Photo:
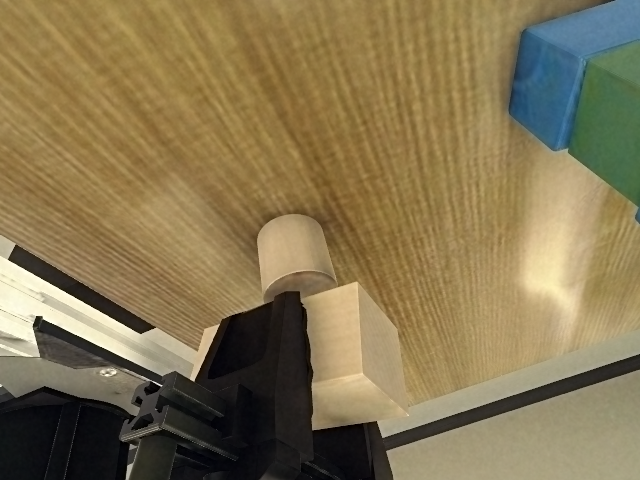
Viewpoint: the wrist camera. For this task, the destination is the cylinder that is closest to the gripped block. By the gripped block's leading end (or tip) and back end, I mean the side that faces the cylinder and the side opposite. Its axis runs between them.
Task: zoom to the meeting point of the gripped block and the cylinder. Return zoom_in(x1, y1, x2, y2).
zoom_in(190, 190, 480, 480)
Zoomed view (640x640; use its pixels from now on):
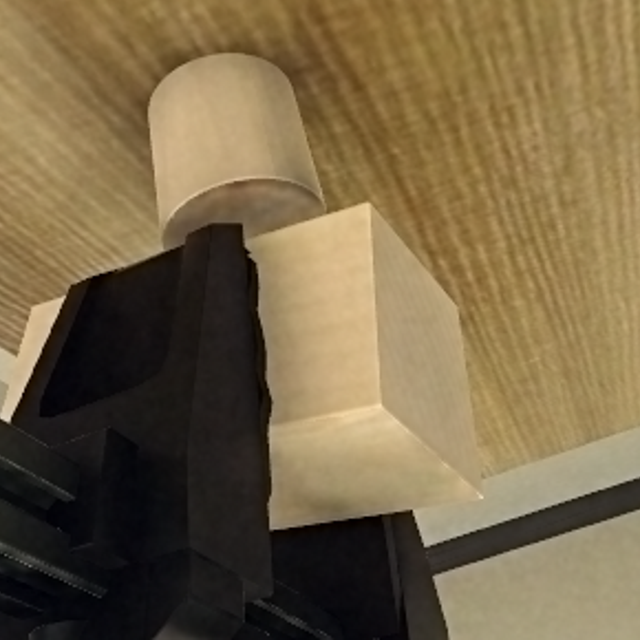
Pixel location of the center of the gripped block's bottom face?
[239, 305]
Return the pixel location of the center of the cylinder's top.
[246, 232]
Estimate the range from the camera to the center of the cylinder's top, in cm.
14.1 cm
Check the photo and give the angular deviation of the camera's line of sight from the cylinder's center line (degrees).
55°
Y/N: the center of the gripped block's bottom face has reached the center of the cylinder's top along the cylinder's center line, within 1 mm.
No
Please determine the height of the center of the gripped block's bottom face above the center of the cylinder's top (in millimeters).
14.0 mm
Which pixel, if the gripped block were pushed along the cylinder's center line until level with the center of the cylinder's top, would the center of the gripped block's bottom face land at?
[227, 233]
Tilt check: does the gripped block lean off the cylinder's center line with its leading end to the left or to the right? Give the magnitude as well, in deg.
Right, 14°
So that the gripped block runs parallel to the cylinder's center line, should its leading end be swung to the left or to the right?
Left
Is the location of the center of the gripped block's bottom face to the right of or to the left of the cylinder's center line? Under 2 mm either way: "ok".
Left
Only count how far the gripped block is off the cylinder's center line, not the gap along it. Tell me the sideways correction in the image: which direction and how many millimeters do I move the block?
Right, 3.2 mm
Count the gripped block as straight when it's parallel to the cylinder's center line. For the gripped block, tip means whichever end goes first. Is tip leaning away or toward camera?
away
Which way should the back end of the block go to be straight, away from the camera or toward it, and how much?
Away from the camera, 2 degrees.
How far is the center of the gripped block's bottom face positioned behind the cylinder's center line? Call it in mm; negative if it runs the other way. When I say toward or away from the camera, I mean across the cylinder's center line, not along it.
-0.8
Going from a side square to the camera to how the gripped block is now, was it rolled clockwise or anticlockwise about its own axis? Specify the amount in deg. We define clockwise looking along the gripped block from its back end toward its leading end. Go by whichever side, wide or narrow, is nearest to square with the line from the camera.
Anticlockwise, 36°
